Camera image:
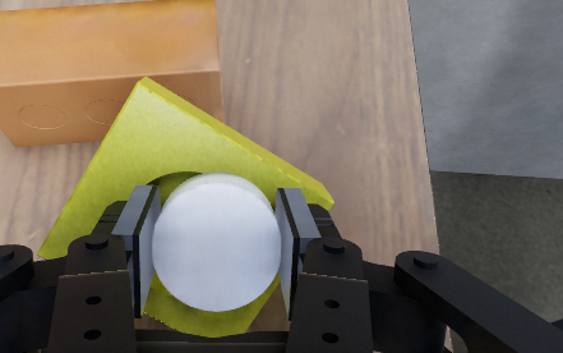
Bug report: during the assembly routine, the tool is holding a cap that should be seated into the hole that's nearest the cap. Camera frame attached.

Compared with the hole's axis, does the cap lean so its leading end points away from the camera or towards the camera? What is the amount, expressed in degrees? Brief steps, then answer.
Leading end at (217, 230)
10 mm back along its center line: (217, 239)
If it were straight, that would be at (217, 243)
The difference has a component of 3.3 px towards the camera
At about 3.22 px/mm, that's 3.3 / 3.22 = 1.0 mm
Its back end leans asin(1.0 / 10) = 6° that way, so its leading end points away from the camera
Answer: away, 6°
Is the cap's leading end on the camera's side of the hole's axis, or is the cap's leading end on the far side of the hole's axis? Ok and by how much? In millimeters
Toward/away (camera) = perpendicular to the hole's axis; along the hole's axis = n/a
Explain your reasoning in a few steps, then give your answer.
Leading end at (217, 230), hole at (187, 236)
Gap along the axis ≈ 4.0 mm
Pushed straight in, it lands at (217, 225)
Its miss has a component of 12.3 px towards the camera
Scale that way ≈ 2.96 px/mm
Offset = 12.3 / 2.96 = 4.2 mm
Answer: camera's side, 4.2 mm
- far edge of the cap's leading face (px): (213, 287)
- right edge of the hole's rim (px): (254, 239)
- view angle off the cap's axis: 16°
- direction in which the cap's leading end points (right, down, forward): [-0.02, -0.11, 0.99]
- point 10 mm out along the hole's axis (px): (185, 249)
